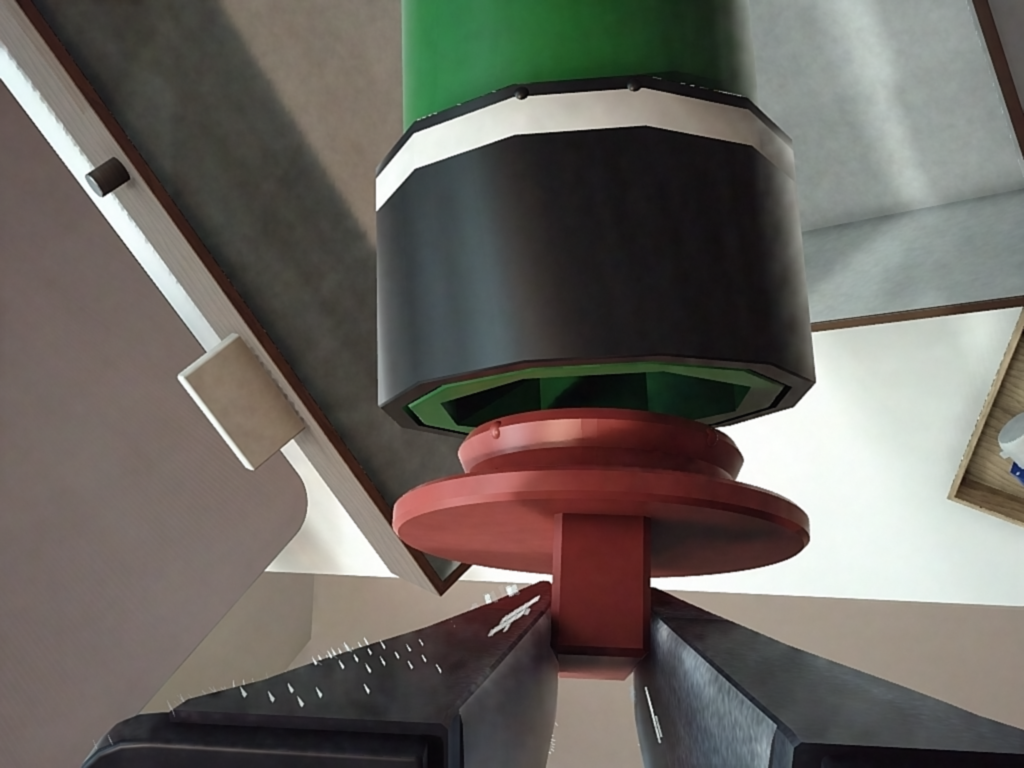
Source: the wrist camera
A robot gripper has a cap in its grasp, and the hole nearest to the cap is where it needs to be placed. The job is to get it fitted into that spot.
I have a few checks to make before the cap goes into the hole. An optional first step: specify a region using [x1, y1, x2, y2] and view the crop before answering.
[310, 168, 910, 768]
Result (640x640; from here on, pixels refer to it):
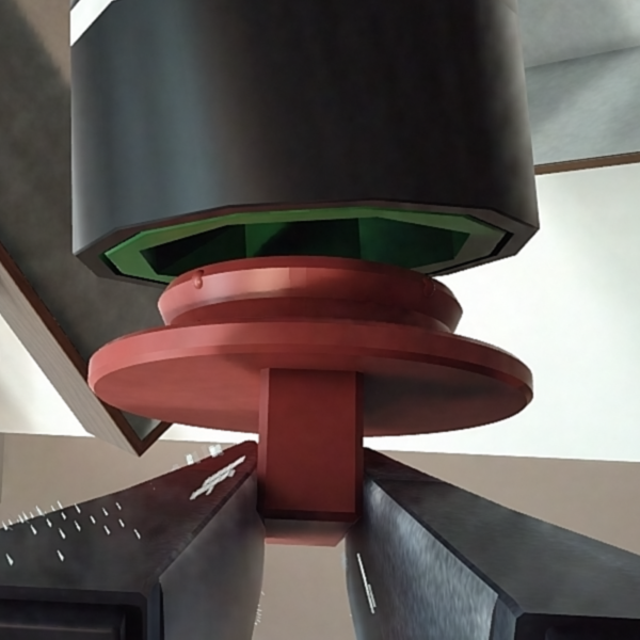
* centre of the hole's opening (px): (302, 255)
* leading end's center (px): (309, 300)
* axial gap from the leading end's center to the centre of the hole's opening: 6 mm
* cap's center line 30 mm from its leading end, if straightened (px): (321, 527)
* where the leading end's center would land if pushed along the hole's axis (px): (306, 259)
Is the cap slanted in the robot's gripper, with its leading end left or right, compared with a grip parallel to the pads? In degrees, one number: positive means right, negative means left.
0
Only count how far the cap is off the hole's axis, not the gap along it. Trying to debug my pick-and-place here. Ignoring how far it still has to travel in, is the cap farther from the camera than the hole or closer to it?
Farther
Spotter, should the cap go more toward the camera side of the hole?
Yes
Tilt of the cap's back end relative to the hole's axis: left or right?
left
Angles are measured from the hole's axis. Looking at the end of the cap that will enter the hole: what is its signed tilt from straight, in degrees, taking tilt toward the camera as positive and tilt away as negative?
-7°
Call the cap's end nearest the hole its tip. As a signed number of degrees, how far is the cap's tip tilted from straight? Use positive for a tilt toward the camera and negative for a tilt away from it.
-7°
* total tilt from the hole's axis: 8°
